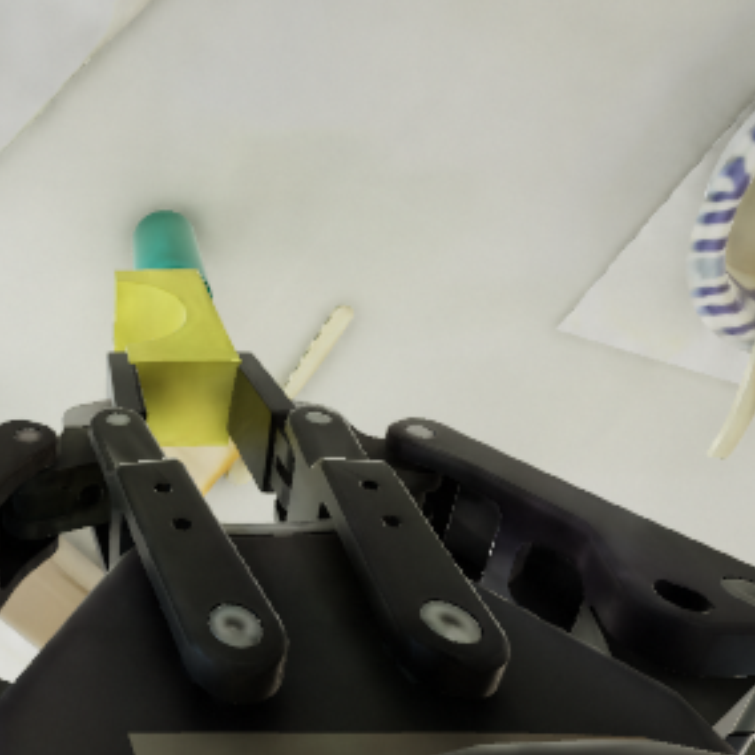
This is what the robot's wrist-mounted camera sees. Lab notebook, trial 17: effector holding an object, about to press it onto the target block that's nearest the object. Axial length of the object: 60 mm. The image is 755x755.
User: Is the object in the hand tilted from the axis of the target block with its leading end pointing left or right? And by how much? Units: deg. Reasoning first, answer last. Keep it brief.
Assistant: Leading end at [153, 306]
50 mm back along its center line: [175, 384]
If it were straight, that would be at [163, 388]
The difference has a component of 12.3 px right
At about 3.49 px/mm, that's 12.3 / 3.49 = 3.5 mm
Its rear end leans asin(3.5 / 50) = 4° that way, so its leading end points left
=> left, 4°

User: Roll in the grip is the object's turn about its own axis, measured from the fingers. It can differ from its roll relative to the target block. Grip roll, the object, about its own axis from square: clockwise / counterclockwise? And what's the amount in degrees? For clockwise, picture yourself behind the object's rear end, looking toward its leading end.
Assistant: counterclockwise, 1°

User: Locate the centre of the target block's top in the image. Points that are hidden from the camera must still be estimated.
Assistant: [173, 302]

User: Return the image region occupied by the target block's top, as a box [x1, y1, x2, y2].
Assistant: [134, 267, 213, 336]

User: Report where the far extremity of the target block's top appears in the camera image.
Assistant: [178, 335]

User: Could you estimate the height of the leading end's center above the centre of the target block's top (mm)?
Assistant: 2.3 mm

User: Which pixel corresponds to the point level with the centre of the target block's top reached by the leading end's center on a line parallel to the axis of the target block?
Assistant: [153, 303]

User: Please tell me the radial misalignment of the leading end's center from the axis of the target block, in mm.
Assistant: 7.3 mm
